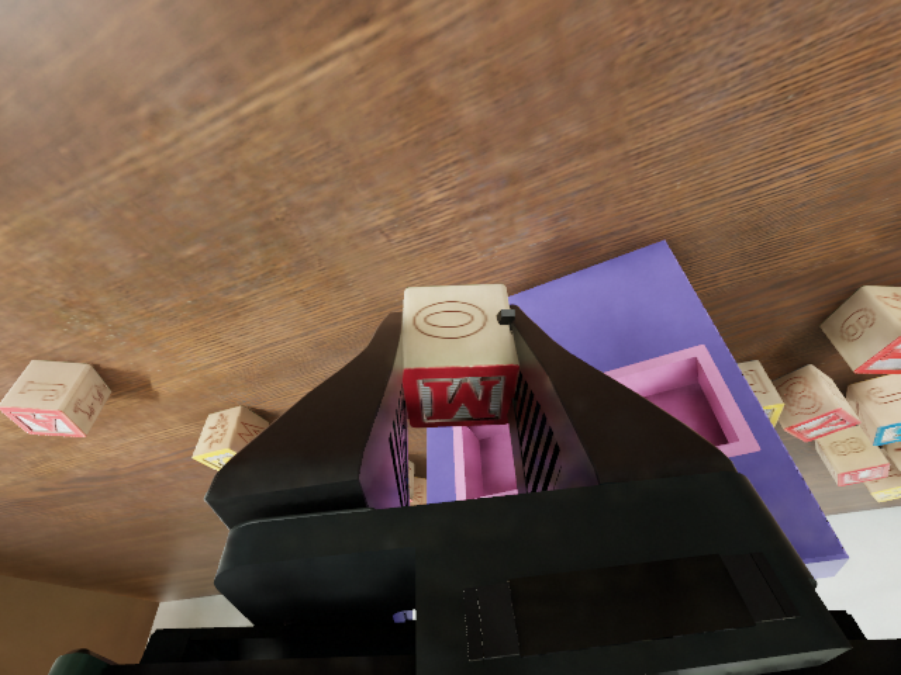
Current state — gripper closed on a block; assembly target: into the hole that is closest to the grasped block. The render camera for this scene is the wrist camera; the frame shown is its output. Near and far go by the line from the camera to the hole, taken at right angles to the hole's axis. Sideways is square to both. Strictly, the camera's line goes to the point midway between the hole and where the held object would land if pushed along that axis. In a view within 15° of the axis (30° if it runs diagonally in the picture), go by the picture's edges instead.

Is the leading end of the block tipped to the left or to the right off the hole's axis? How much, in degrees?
Left, 21 degrees

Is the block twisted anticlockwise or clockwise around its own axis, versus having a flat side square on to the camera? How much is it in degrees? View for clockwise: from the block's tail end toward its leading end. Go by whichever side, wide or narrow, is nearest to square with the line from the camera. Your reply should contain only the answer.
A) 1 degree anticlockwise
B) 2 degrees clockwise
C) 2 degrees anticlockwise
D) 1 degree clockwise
C

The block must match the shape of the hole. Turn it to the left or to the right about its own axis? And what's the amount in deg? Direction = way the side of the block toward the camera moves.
0 degrees

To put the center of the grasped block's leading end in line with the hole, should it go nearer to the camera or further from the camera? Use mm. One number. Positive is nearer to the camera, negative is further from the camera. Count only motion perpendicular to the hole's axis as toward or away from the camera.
5.1
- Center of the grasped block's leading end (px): (458, 385)
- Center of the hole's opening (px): (502, 448)
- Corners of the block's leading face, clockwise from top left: (412, 350), (499, 347), (510, 425), (410, 429)
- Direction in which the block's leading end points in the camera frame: [0.02, 0.65, 0.76]
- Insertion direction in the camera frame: [0.44, 0.57, 0.69]
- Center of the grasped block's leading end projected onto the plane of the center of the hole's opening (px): (500, 434)
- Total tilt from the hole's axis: 25 degrees
